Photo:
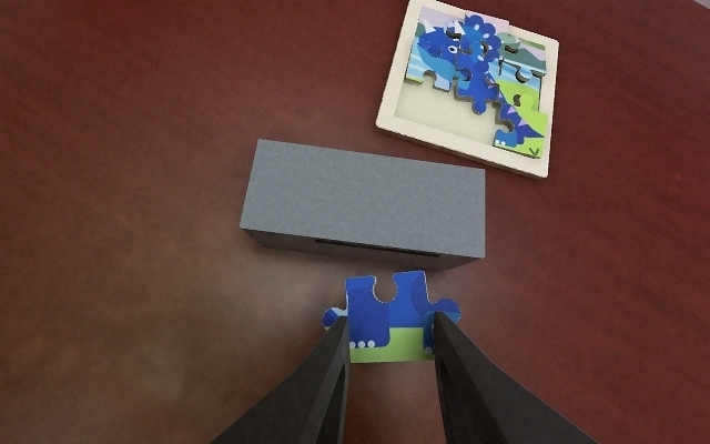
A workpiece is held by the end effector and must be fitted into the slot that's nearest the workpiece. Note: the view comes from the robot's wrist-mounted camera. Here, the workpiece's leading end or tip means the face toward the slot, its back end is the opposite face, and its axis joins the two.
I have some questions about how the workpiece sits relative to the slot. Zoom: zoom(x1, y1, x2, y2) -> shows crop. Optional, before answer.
zoom(270, 160, 550, 440)
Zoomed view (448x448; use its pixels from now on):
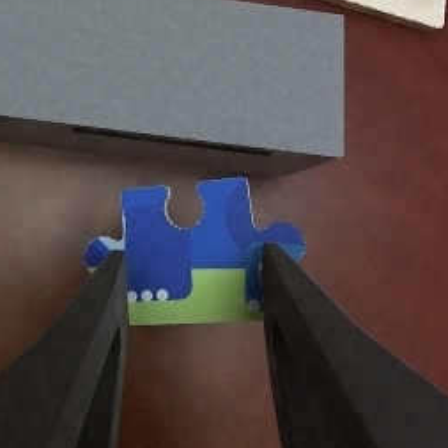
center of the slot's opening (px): [172, 142]
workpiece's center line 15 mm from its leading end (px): [189, 252]
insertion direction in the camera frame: [0.11, -0.96, 0.27]
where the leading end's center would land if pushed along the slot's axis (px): [187, 132]
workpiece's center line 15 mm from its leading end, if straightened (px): [176, 252]
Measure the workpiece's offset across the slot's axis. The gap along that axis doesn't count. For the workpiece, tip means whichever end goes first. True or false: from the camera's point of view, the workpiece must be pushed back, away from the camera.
True
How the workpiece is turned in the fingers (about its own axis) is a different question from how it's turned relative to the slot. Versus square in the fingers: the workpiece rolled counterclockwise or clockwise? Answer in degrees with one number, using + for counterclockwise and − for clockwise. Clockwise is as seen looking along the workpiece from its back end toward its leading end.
+12
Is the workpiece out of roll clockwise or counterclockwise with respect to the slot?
counterclockwise
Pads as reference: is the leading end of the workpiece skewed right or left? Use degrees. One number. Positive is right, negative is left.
-5
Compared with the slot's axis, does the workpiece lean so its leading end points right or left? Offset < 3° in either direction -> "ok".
left
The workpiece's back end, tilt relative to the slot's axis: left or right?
right
